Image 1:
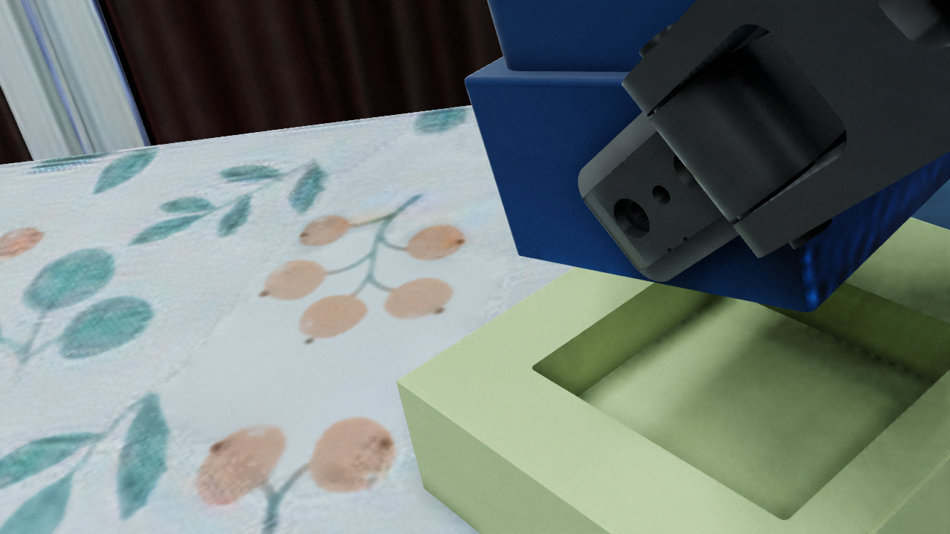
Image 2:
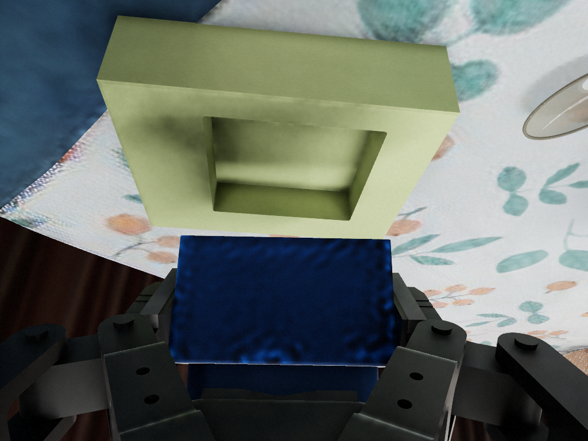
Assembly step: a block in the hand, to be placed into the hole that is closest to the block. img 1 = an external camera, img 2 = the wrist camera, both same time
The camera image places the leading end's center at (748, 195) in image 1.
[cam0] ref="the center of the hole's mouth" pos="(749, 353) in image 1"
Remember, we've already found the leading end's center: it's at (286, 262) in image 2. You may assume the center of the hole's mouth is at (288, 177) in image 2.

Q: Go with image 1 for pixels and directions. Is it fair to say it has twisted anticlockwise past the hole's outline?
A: Yes

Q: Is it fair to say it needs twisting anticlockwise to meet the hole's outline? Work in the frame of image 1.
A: No

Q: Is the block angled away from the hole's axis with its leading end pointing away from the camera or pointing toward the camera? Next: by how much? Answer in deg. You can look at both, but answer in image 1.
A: toward, 5 deg

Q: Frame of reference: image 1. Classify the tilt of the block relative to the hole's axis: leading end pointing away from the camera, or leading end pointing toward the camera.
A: toward

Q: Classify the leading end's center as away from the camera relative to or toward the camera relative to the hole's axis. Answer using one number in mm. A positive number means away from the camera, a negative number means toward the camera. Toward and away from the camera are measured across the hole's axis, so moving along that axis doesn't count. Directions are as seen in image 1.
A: -0.6

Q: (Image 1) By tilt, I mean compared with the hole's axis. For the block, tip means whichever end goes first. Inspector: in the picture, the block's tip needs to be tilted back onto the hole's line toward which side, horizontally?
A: Left

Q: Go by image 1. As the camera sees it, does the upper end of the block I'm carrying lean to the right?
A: No
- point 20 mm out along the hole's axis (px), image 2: (286, 219)
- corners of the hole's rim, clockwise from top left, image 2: (202, 115), (387, 131), (349, 220), (213, 211)
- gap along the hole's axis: 38.0 mm
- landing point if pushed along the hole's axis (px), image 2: (289, 176)
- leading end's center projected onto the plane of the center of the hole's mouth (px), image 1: (750, 354)
